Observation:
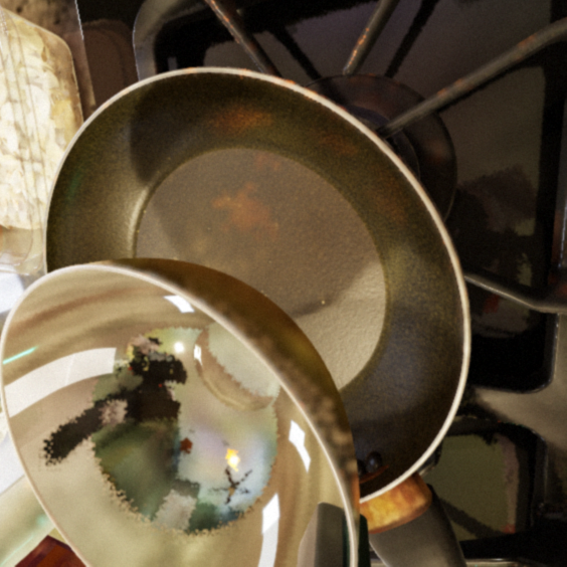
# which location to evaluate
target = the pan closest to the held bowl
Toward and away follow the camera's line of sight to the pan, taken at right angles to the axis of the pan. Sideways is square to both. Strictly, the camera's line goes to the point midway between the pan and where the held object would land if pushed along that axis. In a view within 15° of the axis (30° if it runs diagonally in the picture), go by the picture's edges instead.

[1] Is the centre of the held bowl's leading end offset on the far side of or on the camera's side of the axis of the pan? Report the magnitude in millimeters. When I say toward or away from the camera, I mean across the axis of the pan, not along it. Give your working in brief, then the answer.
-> Leading end at (235, 366), pan at (208, 316)
Gap along the axis ≈ 10.2 mm
Pushed straight in, it lands at (246, 354)
Its miss has a component of 2.3 px towards the camera
Scale that way ≈ 1.79 px/mm
Offset = 2.3 / 1.79 = 1.3 mm
Answer: 1.3 mm to the camera's side

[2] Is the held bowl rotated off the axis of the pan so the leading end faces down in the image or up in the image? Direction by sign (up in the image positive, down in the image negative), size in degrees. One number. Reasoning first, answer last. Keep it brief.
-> Leading end at (235, 366)
50 mm back along its center line: (157, 451)
If it were straight, that would be at (160, 452)
The difference has a component of 2.7 px up in the image
At about 3.39 px/mm, that's 2.7 / 3.39 = 0.8 mm
Its tail end leans asin(0.8 / 50) = 1° that way, so its leading end points down in the image
Answer: -1

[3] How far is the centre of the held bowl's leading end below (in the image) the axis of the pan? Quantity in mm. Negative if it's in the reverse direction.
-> 23.2

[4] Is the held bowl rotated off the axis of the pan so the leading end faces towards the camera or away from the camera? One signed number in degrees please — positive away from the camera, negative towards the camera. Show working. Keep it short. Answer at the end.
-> If it were straight, the held bowl would be seen about 42° from end-on
It's seen about 43° from end-on
Its tail end leans 43 - 42 = 1° away from the camera, so its leading end points towards the camera
Answer: -1
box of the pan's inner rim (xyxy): [49, 74, 464, 510]
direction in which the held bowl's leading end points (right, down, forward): [0.45, -0.25, 0.86]
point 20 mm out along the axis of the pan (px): (182, 336)
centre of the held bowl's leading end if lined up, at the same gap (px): (196, 325)
